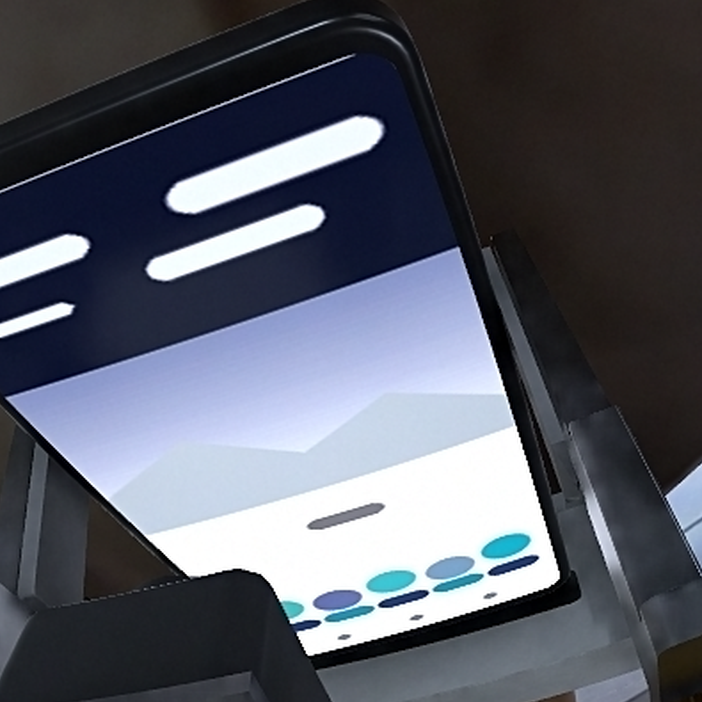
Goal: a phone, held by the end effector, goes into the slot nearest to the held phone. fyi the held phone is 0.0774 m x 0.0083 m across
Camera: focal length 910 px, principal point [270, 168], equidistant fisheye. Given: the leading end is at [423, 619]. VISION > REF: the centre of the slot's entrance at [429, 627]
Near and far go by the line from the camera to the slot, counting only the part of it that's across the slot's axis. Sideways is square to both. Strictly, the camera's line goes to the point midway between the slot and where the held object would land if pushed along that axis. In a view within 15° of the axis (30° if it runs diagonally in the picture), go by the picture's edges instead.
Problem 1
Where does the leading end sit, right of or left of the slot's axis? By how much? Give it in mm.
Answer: Left, 0.1 mm
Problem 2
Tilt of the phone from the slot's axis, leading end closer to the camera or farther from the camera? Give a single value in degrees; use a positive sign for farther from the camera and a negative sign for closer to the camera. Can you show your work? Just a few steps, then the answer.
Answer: Leading end at [423, 619]
50 mm back along its center line: [370, 541]
If it were straight, that would be at [368, 528]
The difference has a component of 11.5 px closer to the camera
At about 3.87 px/mm, that's 11.5 / 3.87 = 3.0 mm
Its back end leans asin(3.0 / 50) = 3° that way, so its leading end points farther from the camera
Answer: 3
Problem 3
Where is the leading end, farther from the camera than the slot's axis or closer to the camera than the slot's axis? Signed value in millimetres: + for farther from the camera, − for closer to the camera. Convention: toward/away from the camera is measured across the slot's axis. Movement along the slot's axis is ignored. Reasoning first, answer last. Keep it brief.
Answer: Leading end at [423, 619], slot at [429, 627]
Gap along the axis ≈ 2.6 mm
Pushed straight in, it lands at [426, 622]
Its miss has a component of 5.3 px farther from the camera
Scale that way ≈ 3.36 px/mm
Offset = 5.3 / 3.36 = 1.6 mm
Answer: 1.6
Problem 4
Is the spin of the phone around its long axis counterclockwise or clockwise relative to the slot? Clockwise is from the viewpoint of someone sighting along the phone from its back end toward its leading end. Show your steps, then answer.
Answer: Across its leading end, its midline runs from [296, 652] to [554, 578]
Matched to the slot, that would run from [296, 649] to [555, 581]
So it's rolled about 2° counterclockwise
Answer: Counterclockwise
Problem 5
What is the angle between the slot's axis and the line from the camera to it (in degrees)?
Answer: 27 degrees
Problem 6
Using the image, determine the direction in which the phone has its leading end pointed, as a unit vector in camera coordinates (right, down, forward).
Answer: [0.36, 0.72, 0.60]
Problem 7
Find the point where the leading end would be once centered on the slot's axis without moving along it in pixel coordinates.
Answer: [427, 623]
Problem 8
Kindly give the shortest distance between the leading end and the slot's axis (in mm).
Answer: 1.6 mm
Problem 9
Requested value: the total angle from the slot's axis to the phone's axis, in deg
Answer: 4 degrees
